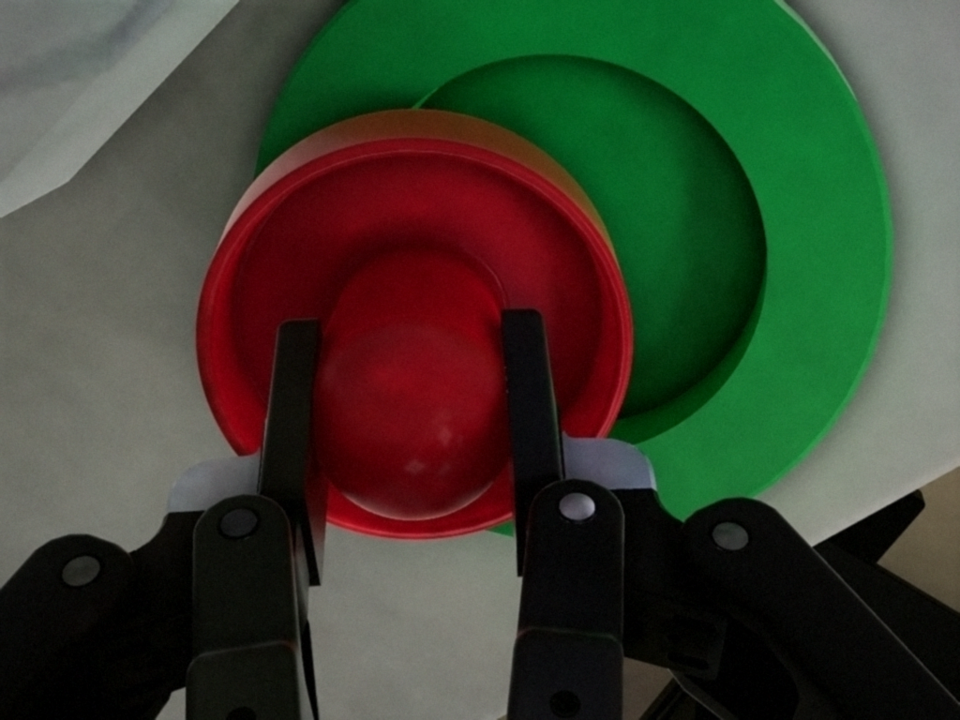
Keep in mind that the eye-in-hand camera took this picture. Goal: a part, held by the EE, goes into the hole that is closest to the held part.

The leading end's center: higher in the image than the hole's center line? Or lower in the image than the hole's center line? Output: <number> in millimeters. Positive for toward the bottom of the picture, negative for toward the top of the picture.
6.8

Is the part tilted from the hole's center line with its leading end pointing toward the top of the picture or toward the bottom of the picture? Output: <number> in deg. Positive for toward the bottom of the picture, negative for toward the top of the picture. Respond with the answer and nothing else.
-1

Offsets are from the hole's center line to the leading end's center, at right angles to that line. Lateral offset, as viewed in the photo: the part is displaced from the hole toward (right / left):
Left

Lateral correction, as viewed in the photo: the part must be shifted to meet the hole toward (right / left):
Right

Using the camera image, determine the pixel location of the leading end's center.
(417, 311)

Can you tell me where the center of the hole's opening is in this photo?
(551, 268)

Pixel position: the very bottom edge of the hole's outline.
(546, 453)

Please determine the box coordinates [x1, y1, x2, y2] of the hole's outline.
[352, 54, 766, 453]

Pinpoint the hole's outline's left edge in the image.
(352, 254)

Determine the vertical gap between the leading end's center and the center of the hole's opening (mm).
9.6

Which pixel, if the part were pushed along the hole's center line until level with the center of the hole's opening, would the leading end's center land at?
(431, 293)

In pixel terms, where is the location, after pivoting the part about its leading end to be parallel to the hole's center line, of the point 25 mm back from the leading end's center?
(376, 363)
